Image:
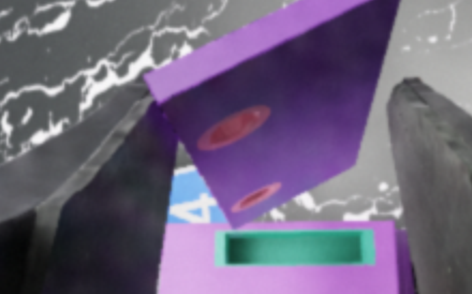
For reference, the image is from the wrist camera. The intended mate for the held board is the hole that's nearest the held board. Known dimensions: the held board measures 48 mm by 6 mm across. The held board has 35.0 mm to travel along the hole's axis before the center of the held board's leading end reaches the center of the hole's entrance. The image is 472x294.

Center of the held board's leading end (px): [291, 190]
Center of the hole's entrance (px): [294, 247]
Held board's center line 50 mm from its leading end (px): [288, 151]
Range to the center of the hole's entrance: 27.4 cm
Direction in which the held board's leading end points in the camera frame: [0.01, 0.36, 0.93]
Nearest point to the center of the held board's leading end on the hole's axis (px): [293, 233]
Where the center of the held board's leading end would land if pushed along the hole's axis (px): [292, 209]
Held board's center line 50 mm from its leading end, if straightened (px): [288, 152]
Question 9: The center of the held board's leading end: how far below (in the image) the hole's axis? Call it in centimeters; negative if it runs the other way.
-1.50
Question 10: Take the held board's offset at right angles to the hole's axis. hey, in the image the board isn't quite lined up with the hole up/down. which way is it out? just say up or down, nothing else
up
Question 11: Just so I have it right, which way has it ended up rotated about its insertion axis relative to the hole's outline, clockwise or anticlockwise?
Anticlockwise
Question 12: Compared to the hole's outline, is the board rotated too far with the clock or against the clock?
against
